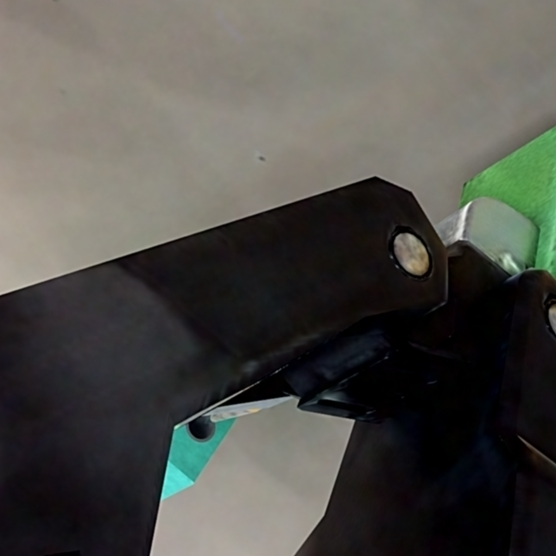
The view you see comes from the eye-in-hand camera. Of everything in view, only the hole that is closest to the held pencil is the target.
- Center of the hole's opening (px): (200, 426)
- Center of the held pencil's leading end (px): (205, 423)
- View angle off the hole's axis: 30°
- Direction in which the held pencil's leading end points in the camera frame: [-0.64, 0.45, 0.62]
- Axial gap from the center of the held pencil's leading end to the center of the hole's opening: 2.9 mm
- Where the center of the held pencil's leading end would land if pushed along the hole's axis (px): (199, 426)
